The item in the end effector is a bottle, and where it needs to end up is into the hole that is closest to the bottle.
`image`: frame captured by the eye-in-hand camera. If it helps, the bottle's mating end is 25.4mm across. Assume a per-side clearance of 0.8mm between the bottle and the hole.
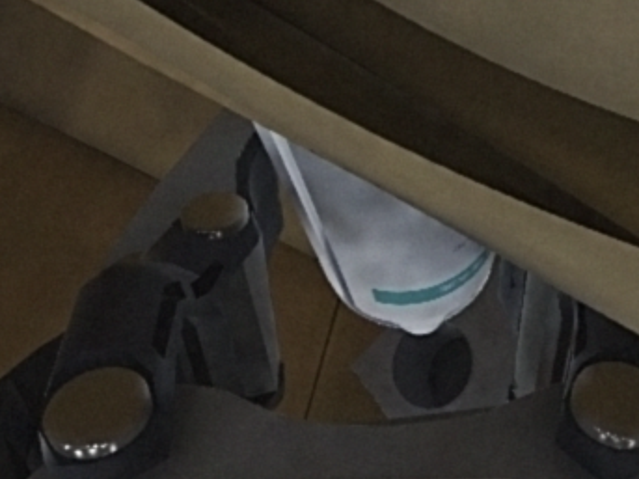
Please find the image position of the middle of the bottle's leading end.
(419, 310)
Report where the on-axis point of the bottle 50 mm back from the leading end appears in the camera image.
(409, 244)
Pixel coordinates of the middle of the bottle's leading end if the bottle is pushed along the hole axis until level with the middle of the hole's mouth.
(440, 320)
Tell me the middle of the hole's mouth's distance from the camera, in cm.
22.2 cm
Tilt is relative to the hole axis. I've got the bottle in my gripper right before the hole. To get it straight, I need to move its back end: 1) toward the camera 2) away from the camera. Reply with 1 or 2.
2
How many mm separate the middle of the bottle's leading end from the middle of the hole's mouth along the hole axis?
14.8 mm
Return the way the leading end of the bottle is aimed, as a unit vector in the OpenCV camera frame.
[0.01, 0.43, 0.90]
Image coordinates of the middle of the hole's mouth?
(431, 363)
